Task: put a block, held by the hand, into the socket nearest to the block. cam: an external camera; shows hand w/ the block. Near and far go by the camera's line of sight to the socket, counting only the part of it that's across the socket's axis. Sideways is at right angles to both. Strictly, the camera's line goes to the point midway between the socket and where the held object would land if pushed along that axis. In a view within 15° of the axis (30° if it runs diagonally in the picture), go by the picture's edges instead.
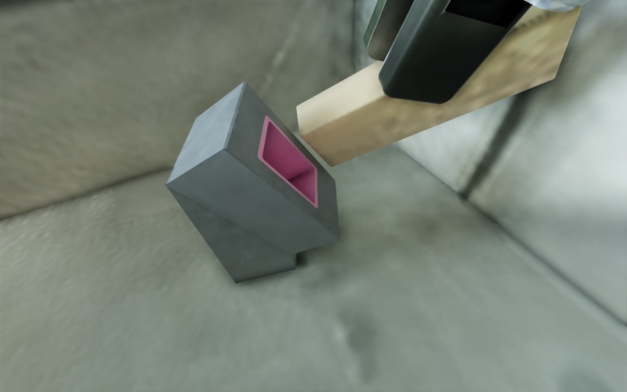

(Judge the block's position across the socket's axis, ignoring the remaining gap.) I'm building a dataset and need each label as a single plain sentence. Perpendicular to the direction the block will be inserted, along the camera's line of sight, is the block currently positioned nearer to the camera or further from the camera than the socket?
It is positioned further from the camera.

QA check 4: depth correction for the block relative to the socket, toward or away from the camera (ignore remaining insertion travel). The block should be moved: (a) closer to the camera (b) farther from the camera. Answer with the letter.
a

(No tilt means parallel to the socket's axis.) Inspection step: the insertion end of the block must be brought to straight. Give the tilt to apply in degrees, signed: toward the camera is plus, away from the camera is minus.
-2°

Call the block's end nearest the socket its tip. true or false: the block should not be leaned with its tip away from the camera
false

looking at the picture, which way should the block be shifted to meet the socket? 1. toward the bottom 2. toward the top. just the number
1

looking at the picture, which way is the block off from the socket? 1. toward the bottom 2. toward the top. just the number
2

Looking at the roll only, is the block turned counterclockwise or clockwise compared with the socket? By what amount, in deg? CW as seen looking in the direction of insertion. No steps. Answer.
Counterclockwise, 11°

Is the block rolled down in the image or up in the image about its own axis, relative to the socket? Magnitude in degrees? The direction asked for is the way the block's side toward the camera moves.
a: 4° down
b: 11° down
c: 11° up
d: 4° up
b

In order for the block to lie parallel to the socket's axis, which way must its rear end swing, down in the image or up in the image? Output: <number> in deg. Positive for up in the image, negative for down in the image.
+1

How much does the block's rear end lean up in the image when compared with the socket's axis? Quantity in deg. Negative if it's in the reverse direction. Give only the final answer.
-1

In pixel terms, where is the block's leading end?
[314, 139]

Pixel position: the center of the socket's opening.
[293, 164]

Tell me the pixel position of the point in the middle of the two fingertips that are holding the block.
[401, 72]

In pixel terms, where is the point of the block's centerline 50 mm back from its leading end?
[450, 71]

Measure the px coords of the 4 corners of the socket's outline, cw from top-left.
[268, 119], [314, 168], [315, 204], [262, 158]

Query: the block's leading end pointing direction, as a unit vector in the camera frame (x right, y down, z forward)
[-0.86, 0.34, 0.39]

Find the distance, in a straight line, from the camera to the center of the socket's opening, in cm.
8.0 cm

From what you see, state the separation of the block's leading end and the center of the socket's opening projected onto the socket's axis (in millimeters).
2.4 mm

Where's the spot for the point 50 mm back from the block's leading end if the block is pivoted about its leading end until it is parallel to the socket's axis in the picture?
[450, 67]

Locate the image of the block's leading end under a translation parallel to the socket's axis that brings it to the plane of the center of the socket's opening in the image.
[309, 141]

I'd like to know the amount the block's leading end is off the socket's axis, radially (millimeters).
22.3 mm
